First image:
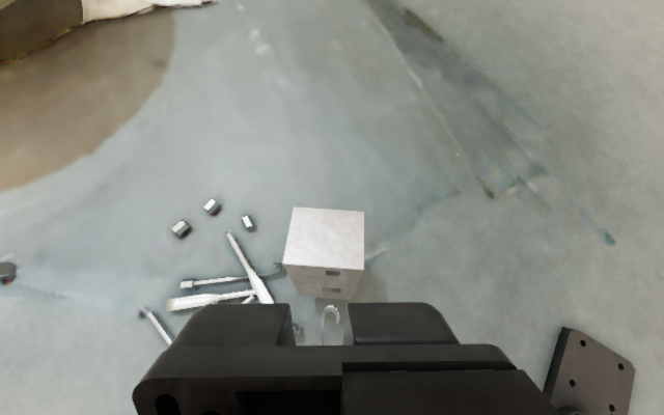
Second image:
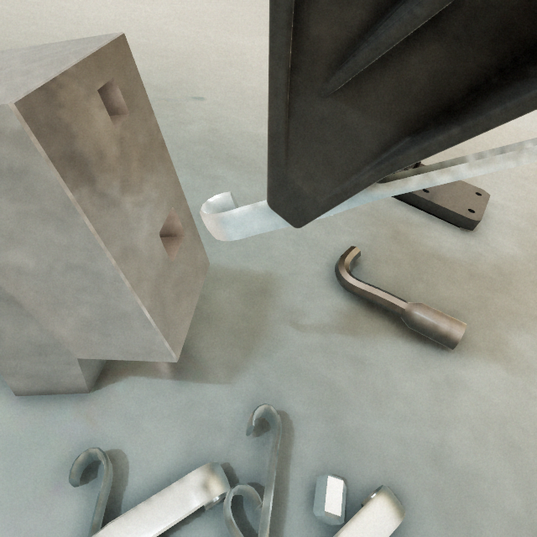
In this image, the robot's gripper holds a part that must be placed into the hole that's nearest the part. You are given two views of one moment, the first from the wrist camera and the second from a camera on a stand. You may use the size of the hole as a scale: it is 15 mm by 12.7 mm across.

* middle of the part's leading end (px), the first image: [330, 306]
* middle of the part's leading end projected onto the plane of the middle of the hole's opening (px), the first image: [331, 288]
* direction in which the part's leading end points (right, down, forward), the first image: [-0.01, -0.73, 0.68]
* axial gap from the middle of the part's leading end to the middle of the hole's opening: 12.7 mm

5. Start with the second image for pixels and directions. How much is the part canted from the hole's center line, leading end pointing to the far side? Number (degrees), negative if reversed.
3

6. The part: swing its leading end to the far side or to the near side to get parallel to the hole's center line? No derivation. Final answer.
near side
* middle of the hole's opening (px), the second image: [172, 234]
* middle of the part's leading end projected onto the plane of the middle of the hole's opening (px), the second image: [168, 223]
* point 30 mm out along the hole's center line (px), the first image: [328, 335]

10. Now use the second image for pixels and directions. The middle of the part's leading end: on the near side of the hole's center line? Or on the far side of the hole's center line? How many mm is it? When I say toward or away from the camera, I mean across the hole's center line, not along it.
near side, 2.9 mm
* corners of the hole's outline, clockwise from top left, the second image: [173, 204], [185, 234], [172, 264], [158, 234]
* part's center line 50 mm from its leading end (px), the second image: [370, 180]

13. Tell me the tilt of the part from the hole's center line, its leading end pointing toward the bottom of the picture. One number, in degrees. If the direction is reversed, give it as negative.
11

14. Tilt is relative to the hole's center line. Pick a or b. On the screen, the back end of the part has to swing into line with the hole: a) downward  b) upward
a
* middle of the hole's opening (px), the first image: [331, 290]
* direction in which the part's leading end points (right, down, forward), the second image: [-0.95, 0.19, 0.25]
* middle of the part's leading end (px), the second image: [205, 221]
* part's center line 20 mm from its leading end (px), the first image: [330, 338]
